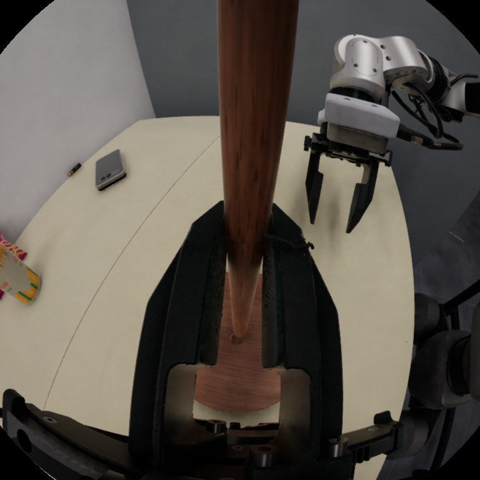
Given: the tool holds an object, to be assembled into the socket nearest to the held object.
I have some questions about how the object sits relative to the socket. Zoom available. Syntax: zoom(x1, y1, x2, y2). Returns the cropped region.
zoom(200, 290, 300, 390)
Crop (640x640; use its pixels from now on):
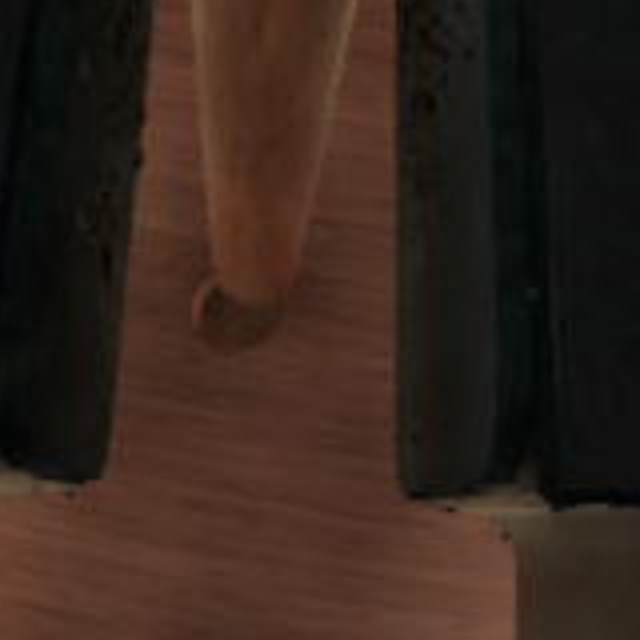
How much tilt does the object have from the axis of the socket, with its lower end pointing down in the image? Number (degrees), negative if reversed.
0
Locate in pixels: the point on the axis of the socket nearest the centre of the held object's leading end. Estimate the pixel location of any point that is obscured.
(232, 304)
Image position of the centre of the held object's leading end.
(254, 265)
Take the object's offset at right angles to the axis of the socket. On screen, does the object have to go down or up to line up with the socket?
Down
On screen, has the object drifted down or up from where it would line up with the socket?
Up
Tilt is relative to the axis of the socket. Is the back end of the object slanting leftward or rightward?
It slants rightward.
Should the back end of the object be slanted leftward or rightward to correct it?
It should be slanted leftward.
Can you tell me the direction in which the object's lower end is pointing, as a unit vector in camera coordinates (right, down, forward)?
[-0.01, 0.58, 0.81]
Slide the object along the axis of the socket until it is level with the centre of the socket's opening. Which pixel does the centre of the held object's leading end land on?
(256, 269)
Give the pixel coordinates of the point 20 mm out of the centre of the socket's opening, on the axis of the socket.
(220, 284)
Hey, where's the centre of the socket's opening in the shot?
(234, 307)
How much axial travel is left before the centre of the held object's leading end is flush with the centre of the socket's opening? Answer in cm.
Hard to tell when looking along the axis: about 0 to 1.6 cm. A side view would settle it.
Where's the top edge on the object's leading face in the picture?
(254, 226)
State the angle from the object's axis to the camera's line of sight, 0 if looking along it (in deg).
11°
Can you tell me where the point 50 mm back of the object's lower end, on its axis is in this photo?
(260, 183)
